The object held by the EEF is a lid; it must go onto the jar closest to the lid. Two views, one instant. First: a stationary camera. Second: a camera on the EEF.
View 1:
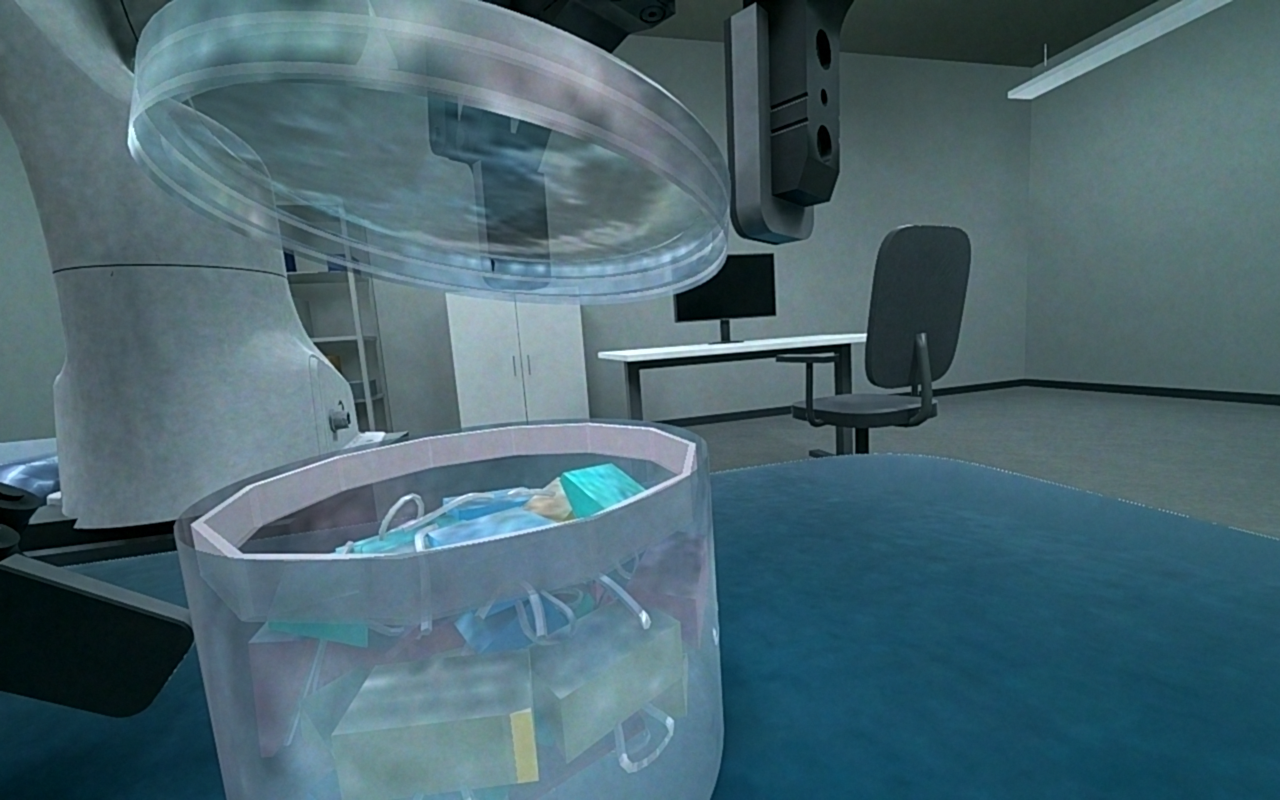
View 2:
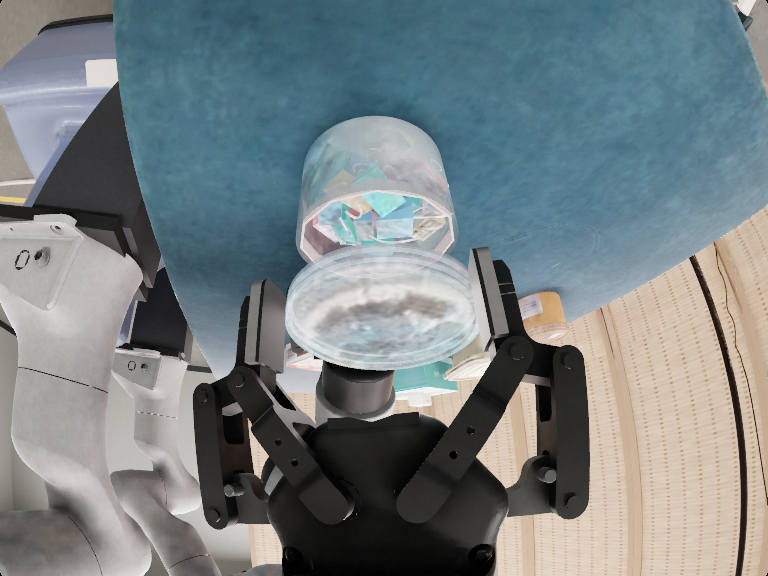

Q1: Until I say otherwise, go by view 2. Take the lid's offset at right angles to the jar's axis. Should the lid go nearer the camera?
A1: No
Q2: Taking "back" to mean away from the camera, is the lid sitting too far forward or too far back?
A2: too far forward
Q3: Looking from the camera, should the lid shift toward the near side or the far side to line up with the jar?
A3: Far side
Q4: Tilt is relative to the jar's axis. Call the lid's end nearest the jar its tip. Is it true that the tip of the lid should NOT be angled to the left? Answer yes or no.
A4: no
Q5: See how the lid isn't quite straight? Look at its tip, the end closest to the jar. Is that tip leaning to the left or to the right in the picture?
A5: Right
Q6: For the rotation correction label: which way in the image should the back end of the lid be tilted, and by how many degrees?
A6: Right, 2.3°
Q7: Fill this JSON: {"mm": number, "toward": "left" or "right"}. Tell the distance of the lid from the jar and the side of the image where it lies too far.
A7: {"mm": 1.2, "toward": "right"}
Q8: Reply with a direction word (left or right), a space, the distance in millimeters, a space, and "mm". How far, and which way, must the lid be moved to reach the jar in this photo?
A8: left 1.2 mm
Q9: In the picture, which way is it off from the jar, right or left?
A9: right
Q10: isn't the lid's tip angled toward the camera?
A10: no
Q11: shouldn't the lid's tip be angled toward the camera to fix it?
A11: yes
